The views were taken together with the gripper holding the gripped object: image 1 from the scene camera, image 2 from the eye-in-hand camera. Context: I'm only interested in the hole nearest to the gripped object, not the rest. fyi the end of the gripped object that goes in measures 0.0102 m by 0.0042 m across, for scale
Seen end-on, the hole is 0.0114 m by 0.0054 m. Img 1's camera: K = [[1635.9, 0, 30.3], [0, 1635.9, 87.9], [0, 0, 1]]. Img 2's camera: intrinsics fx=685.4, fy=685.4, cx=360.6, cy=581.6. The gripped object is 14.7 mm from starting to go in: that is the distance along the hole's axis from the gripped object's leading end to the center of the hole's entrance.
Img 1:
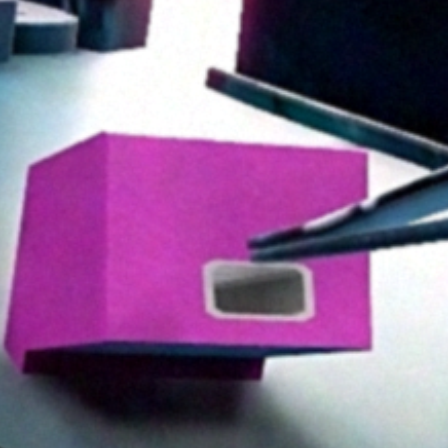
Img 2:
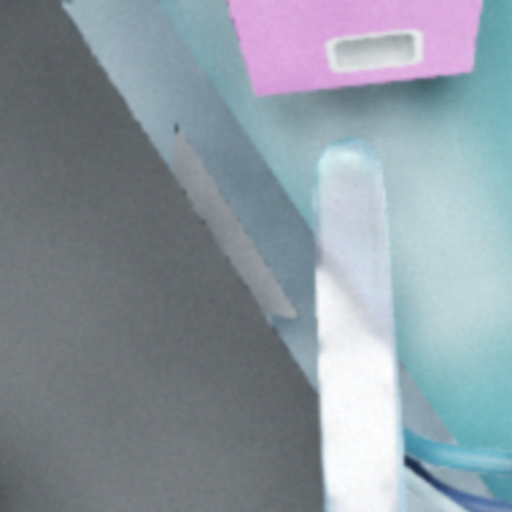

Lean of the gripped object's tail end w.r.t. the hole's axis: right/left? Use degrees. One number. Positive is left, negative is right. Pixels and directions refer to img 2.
1
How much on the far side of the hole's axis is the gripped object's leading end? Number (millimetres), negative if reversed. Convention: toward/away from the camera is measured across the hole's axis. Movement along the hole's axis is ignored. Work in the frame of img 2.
-3.1
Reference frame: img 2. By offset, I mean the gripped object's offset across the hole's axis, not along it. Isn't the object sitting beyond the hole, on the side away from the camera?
No
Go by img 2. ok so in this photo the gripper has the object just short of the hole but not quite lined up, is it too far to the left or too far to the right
too far to the left
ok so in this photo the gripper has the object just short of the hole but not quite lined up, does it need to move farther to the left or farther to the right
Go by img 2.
farther to the right
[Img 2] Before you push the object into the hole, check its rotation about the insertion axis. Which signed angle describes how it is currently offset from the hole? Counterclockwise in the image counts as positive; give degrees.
+9°
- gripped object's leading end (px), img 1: x=275, y=248
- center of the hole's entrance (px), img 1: x=259, y=290
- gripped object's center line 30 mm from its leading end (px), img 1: x=422, y=213
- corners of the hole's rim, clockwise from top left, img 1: x=212, y=264, x=304, y=268, x=305, y=316, x=213, y=312
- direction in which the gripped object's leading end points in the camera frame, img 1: [-0.29, 0.19, 0.94]
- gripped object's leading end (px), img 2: x=345, y=145
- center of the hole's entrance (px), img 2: x=375, y=51
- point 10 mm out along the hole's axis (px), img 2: x=379, y=122
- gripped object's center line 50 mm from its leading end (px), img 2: x=366, y=507
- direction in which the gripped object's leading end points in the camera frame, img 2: [-0.06, -1.00, 0.00]
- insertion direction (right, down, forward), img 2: [-0.07, -1.00, -0.01]
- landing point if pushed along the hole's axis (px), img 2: x=338, y=38
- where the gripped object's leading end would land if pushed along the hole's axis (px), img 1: x=218, y=260
